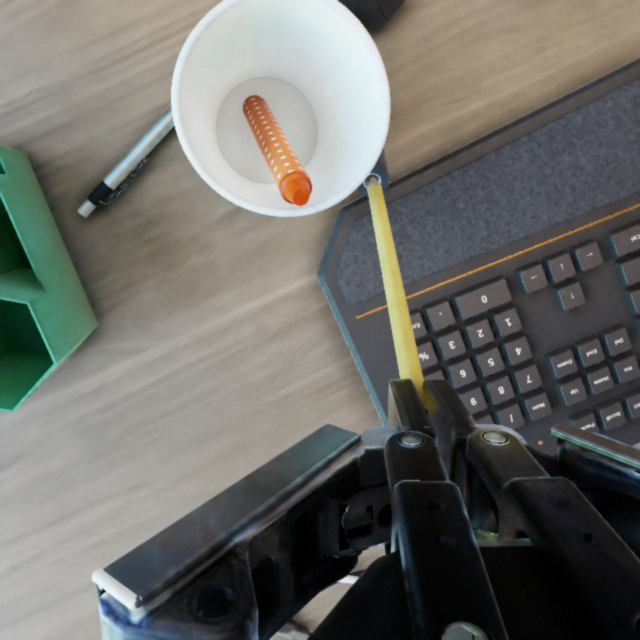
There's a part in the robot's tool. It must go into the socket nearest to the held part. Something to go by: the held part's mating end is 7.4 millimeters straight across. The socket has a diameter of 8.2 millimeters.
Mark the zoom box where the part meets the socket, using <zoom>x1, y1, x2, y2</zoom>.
<zoom>320, 130, 420, 230</zoom>
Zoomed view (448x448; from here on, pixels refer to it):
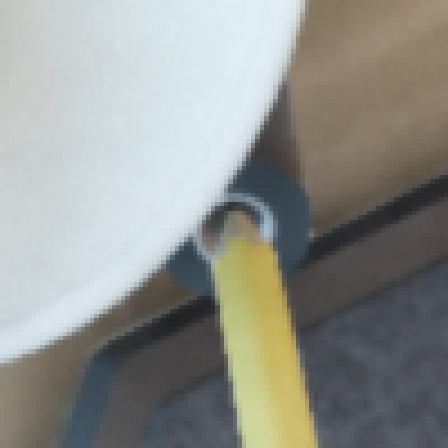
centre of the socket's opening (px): (233, 231)
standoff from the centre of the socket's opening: 5.8 mm
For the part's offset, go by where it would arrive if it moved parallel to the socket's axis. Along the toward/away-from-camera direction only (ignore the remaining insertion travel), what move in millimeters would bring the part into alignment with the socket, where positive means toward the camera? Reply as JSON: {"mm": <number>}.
{"mm": -7.5}
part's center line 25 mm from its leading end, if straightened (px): (248, 322)
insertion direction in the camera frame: [0.00, -0.71, 0.71]
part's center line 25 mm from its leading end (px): (253, 306)
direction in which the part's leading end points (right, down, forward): [-0.02, -0.65, 0.76]
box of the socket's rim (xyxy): [199, 200, 268, 261]
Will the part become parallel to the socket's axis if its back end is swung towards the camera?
no
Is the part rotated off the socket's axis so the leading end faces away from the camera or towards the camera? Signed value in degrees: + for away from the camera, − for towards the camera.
4.1
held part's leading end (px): (232, 200)
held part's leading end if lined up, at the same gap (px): (237, 257)
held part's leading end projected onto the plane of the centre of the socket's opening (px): (228, 174)
